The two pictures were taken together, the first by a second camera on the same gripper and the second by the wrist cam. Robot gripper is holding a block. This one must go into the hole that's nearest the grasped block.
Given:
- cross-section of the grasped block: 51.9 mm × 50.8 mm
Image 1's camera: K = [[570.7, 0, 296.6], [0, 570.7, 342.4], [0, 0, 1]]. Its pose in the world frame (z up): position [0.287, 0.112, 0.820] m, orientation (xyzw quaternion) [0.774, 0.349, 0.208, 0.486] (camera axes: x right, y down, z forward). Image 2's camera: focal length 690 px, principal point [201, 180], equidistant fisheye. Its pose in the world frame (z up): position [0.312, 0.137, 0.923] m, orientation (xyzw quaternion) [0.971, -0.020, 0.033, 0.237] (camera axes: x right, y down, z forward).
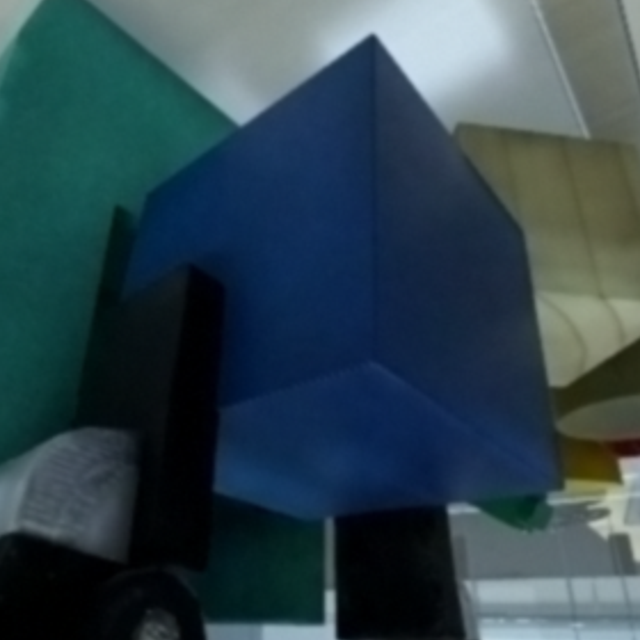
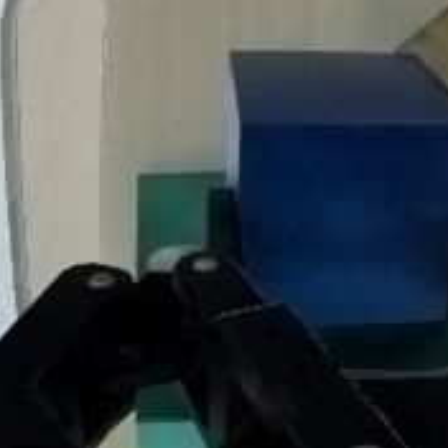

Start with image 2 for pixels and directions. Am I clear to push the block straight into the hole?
Not yet. Turn the block 3.8° counterclockwise, as seen from its back end. Then push it straight in.
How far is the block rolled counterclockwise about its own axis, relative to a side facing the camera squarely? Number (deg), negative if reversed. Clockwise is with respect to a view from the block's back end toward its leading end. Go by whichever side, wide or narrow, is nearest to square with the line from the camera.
12.9
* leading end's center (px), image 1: [229, 363]
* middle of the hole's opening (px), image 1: [208, 369]
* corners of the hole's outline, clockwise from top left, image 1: [115, 203], [295, 308], [291, 518], [61, 471]
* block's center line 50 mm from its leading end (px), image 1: [462, 278]
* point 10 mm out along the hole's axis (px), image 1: [242, 356]
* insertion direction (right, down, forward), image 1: [-0.75, 0.28, 0.59]
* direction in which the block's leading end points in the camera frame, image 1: [-0.76, 0.27, 0.60]
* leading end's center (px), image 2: [325, 265]
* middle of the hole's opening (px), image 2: [323, 283]
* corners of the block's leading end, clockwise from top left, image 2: [225, 218], [394, 216], [443, 321], [233, 328]
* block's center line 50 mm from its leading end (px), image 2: [342, 90]
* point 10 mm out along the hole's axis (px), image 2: [326, 253]
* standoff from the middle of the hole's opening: 6.3 mm
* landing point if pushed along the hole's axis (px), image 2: [323, 284]
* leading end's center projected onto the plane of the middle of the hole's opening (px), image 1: [208, 371]
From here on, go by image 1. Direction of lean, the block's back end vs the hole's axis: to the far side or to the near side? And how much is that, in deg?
0.0°
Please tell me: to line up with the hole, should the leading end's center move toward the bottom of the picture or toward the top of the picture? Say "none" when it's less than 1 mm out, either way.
none
